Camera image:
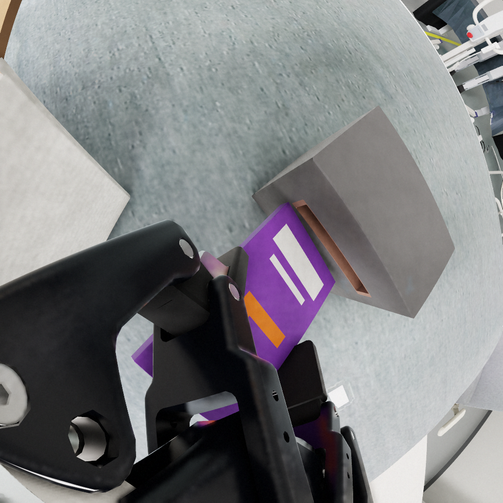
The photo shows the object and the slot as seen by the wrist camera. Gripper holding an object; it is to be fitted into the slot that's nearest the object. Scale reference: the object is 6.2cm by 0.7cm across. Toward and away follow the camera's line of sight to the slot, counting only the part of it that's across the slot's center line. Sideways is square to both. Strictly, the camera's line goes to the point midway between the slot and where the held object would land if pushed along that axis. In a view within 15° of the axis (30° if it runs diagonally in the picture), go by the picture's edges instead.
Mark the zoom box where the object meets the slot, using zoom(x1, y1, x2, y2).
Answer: zoom(180, 160, 380, 360)
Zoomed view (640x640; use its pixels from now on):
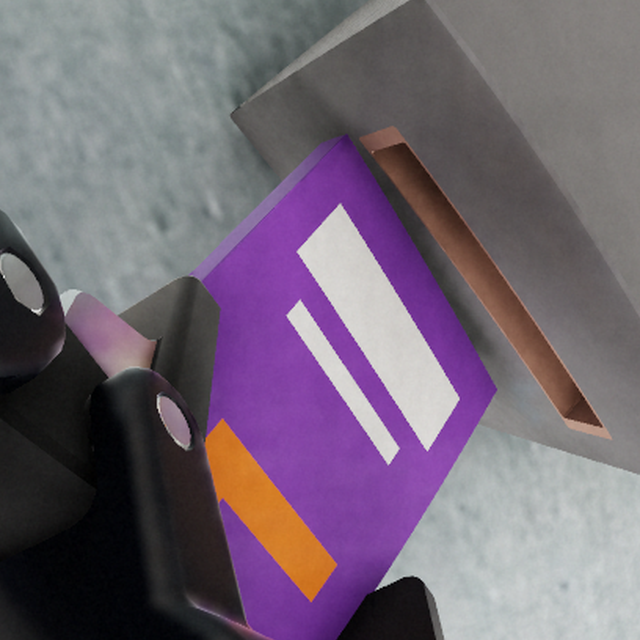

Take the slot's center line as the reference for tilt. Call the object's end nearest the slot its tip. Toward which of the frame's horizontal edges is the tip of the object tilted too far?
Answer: Toward the top edge

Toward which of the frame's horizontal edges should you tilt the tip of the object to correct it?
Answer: Toward the bottom edge

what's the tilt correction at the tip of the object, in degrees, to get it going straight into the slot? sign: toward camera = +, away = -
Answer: +20.3°

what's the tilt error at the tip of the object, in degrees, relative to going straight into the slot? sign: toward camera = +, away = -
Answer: -20.3°

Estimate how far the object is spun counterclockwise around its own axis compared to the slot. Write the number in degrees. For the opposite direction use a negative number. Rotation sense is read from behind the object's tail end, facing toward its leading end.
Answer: -7.4

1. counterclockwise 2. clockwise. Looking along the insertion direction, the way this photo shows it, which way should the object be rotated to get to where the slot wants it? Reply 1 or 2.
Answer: 1

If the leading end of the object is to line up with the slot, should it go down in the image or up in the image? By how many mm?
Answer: 13.7 mm down

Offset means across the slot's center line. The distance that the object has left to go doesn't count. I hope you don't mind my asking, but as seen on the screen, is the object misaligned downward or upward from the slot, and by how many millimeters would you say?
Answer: Upward, 13.7 mm

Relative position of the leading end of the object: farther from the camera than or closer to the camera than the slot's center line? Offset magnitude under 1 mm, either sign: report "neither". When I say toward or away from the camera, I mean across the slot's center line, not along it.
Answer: Farther

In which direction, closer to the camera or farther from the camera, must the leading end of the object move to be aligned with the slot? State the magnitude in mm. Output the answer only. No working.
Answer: 9.4 mm closer
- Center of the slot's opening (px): [496, 295]
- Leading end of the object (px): [416, 272]
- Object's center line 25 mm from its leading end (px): [352, 359]
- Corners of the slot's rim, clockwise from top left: [370, 151], [404, 141], [603, 428], [563, 417]
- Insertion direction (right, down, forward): [0.72, -0.67, 0.18]
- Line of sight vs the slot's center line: 66.1°
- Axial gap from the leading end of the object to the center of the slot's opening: 4.1 mm
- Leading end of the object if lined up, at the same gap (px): [481, 310]
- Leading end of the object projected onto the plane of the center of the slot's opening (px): [430, 258]
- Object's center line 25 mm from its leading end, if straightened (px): [326, 362]
